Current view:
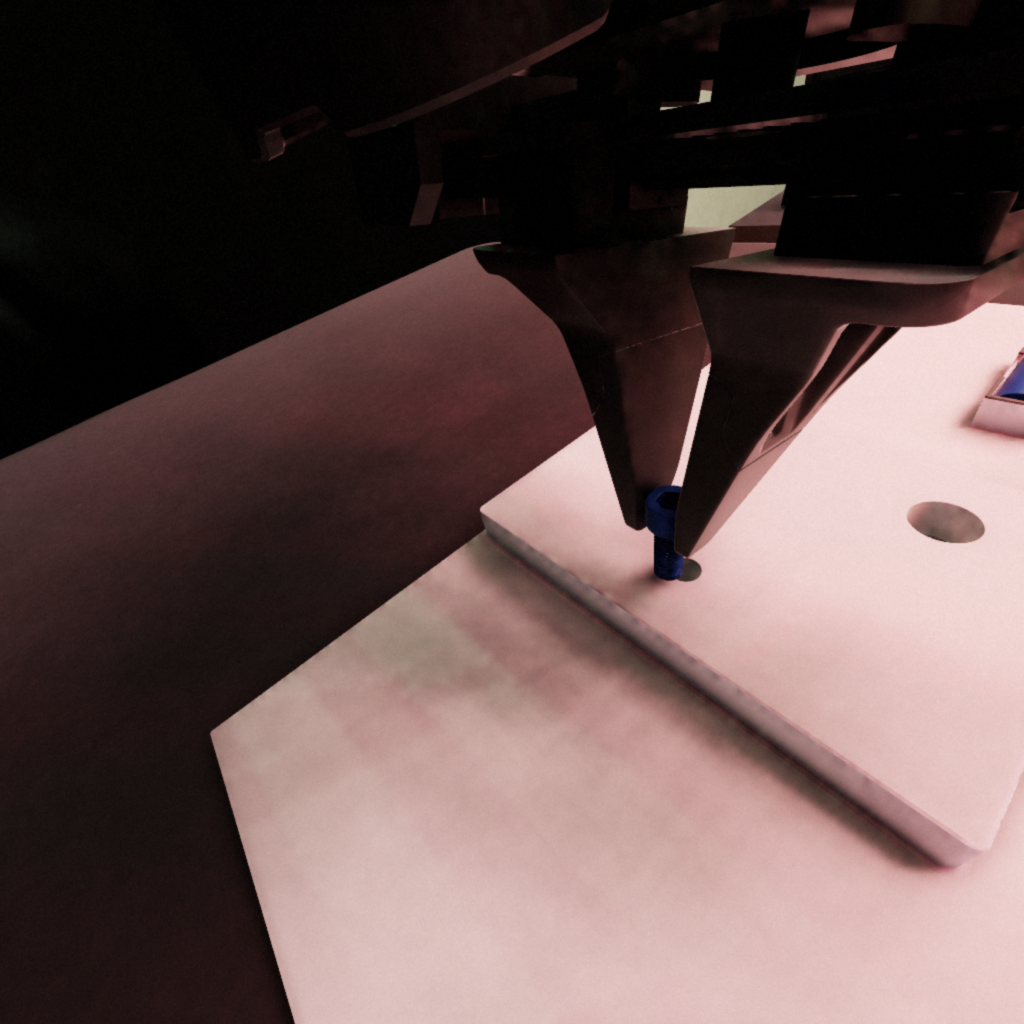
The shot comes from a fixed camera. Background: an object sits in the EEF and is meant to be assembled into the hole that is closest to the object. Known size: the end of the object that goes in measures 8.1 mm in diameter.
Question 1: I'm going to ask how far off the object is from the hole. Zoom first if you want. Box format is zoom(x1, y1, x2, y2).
zoom(610, 490, 740, 620)
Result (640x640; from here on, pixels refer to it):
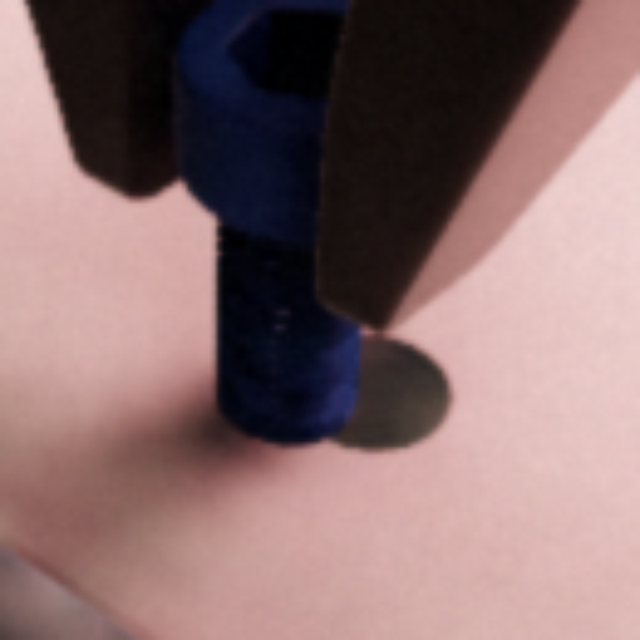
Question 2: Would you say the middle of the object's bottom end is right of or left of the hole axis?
Left
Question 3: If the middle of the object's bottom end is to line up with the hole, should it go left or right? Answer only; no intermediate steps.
Right
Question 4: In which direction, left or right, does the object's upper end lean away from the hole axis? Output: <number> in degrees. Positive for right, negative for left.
1
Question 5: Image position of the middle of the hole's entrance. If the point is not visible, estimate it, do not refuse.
[368, 389]
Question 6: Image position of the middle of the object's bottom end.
[285, 399]
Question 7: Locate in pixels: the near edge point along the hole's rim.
[367, 448]
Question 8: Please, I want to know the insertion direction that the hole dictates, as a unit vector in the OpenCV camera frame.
[0.20, 0.73, 0.65]
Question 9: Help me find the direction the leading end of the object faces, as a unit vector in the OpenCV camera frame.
[0.19, 0.72, 0.66]
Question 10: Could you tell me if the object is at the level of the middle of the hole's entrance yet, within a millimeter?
Yes
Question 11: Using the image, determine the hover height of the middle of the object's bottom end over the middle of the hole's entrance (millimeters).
0.1 mm
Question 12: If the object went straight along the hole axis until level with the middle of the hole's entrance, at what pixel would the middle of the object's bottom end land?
[285, 400]
